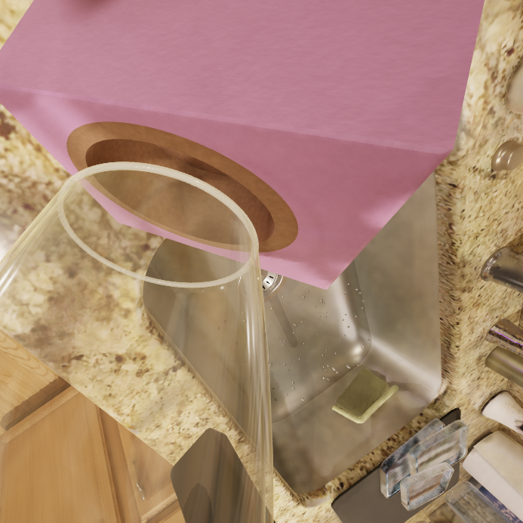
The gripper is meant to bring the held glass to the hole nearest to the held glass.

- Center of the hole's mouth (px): (175, 201)
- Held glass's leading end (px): (154, 236)
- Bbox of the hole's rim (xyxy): [85, 138, 274, 244]
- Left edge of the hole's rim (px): (86, 162)
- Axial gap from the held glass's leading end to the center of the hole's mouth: 20.8 mm

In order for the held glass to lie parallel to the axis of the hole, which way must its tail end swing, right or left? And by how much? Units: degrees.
6° left

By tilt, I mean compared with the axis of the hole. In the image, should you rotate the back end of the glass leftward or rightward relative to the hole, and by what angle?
Leftward, 6°

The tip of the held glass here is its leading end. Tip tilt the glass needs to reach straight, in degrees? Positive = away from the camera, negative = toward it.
-19°

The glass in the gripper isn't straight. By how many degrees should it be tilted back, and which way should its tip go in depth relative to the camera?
19°, tip toward the camera

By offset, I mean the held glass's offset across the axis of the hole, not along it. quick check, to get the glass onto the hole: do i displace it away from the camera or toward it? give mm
away from the camera, 16.8 mm

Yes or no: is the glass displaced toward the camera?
Yes
